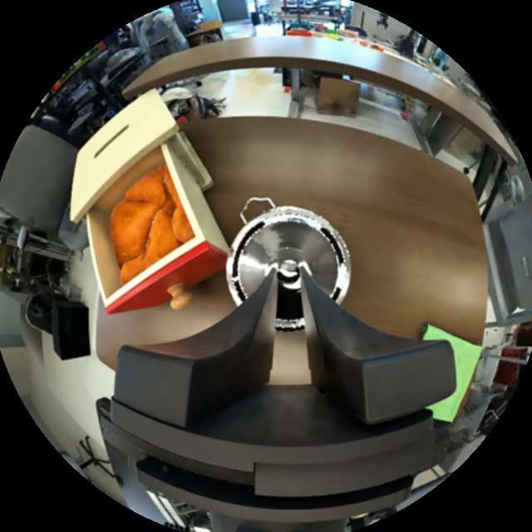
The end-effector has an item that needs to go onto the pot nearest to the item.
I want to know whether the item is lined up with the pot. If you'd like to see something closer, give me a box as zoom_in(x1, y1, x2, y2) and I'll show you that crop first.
zoom_in(130, 110, 420, 400)
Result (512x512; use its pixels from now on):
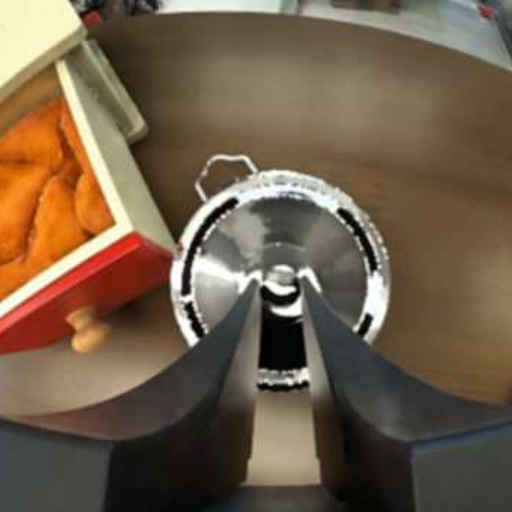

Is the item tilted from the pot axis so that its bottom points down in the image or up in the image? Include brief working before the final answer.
Bottom at [280, 285]
10 mm back along its center line: [280, 287]
If it were straight, that would be at [280, 281]
The difference has a component of 5.4 px down in the image
At about 2.41 px/mm, that's 5.4 / 2.41 = 2.2 mm
Its rear end leans asin(2.2 / 10) = 13° that way, so its bottom points up in the image
=> Up

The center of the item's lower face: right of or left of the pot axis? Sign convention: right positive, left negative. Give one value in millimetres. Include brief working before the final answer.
Bottom at [280, 285], pot at [274, 257]
Gap along the axis ≈ 22.9 mm
Pushed straight on, it lands at [279, 292]
Its miss has a component of 3.8 px right
Scale that way ≈ 1.95 px/mm
Offset = 3.8 / 1.95 = 1.9 mm
=> 1.9

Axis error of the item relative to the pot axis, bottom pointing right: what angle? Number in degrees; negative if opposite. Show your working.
Bottom at [280, 285]
10 mm back along its center line: [280, 287]
If it were straight, that would be at [280, 281]
The difference has a component of 0.9 px left
At about 2.43 px/mm, that's 0.9 / 2.43 = 0.4 mm
Its rear end leans asin(0.4 / 10) = 2° that way, so its bottom points right
=> 2

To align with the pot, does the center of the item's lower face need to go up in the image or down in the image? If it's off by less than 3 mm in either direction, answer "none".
Up
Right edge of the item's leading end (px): [373, 283]
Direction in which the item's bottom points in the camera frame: [0.13, -0.05, 0.99]
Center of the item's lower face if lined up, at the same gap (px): [275, 245]
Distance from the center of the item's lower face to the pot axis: 18.2 mm
